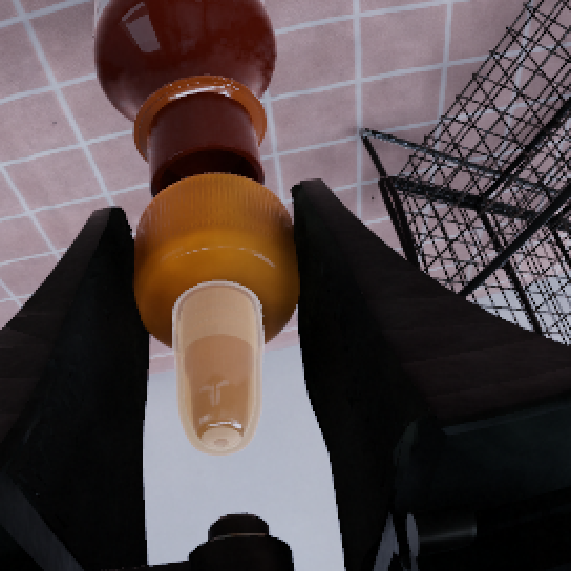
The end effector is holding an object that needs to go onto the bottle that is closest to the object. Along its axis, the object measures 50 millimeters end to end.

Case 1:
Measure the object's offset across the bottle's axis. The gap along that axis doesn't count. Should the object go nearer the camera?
Yes
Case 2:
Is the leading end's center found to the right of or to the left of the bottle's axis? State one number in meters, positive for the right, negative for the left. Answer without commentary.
-0.0004
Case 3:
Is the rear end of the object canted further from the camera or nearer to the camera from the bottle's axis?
Nearer
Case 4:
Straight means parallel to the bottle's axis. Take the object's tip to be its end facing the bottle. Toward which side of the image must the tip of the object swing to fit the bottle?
Left
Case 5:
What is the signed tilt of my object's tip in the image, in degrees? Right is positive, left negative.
3°
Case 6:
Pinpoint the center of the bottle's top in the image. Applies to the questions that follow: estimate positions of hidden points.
(208, 187)
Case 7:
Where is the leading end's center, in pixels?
(215, 240)
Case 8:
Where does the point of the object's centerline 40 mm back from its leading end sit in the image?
(225, 395)
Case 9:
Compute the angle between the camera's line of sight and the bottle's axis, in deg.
47°
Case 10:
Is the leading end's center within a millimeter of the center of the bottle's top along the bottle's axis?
No
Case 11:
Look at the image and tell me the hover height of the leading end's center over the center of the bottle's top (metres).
0.0126 m
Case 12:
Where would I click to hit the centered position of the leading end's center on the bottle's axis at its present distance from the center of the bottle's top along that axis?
(215, 233)
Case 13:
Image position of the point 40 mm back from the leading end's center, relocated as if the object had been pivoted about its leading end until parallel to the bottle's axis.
(244, 427)
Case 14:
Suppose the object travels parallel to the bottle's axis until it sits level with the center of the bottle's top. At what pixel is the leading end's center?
(207, 195)
